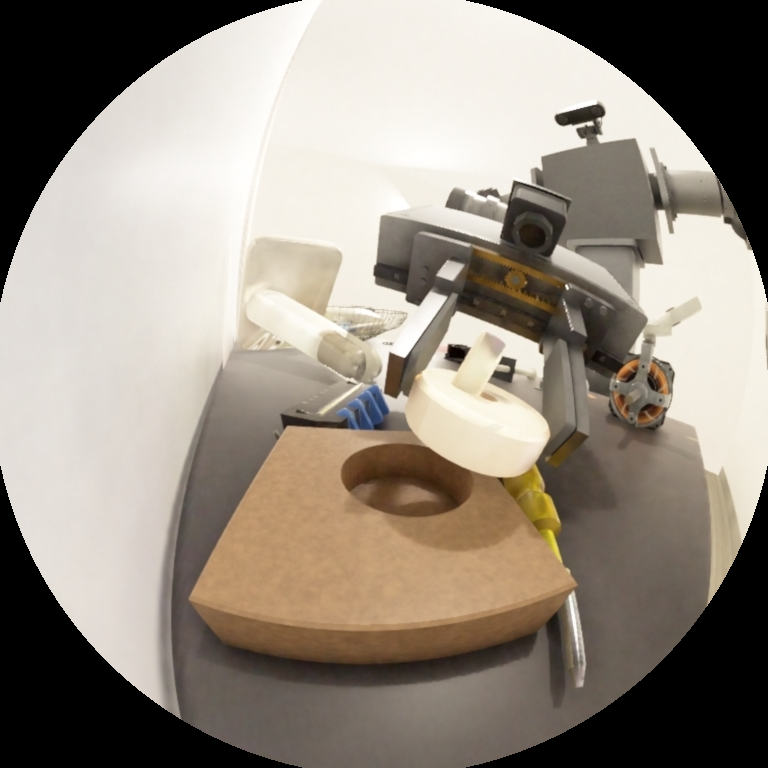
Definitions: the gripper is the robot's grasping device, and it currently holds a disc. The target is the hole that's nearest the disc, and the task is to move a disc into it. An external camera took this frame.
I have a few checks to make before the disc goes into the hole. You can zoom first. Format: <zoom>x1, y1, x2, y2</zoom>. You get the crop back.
<zoom>318, 250, 768, 700</zoom>
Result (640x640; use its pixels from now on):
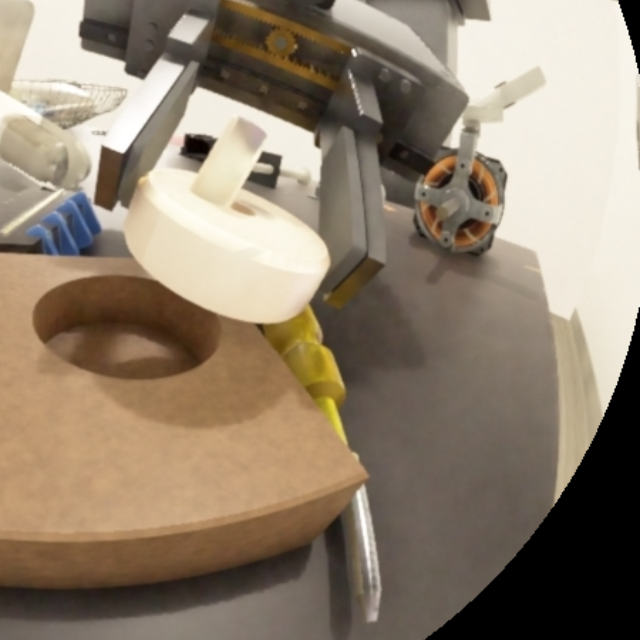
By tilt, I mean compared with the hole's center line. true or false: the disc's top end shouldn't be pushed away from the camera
false
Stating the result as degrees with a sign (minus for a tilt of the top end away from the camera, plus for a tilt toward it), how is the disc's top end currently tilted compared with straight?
+2°
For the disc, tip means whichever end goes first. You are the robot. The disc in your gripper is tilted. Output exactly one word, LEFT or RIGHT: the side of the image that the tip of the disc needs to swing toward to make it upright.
RIGHT
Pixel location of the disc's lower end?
(216, 261)
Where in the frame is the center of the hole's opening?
(128, 316)
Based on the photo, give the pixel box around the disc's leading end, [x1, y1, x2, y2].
[121, 214, 302, 326]
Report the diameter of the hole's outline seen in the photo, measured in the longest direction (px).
191
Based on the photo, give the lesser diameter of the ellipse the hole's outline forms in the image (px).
103
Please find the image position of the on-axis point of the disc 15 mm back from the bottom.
(246, 195)
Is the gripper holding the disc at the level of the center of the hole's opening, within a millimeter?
No
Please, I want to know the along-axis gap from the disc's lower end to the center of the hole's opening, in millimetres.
16.4
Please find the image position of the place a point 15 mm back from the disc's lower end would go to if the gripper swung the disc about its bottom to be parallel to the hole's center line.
(228, 190)
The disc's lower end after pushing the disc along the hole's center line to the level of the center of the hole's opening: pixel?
(202, 329)
